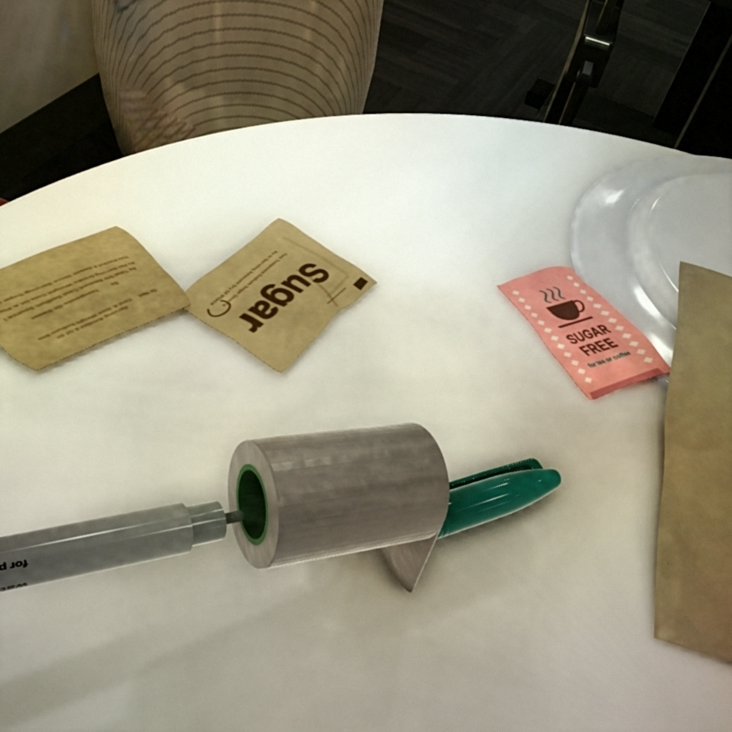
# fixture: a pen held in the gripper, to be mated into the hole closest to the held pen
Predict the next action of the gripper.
Tilt the pen's tail end 2.6° toward the top of the picture, pivoting on its leading end. Shift the pen 2.2 mm toward the top of the picture and 3.4 mm toward the viewer. Then guide it straight in.
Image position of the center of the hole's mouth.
(251, 504)
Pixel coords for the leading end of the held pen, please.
(244, 515)
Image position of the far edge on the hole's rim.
(238, 506)
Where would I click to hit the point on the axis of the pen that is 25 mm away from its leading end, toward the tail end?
(142, 535)
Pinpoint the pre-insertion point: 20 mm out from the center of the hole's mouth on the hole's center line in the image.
(170, 516)
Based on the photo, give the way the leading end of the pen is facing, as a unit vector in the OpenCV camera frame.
[0.84, -0.09, 0.54]
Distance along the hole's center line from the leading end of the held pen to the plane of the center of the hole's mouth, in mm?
0.9 mm
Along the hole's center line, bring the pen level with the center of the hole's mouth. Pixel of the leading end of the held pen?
(247, 514)
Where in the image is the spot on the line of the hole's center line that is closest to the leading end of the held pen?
(248, 504)
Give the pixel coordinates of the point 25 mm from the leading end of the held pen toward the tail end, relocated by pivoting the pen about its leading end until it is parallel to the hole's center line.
(141, 530)
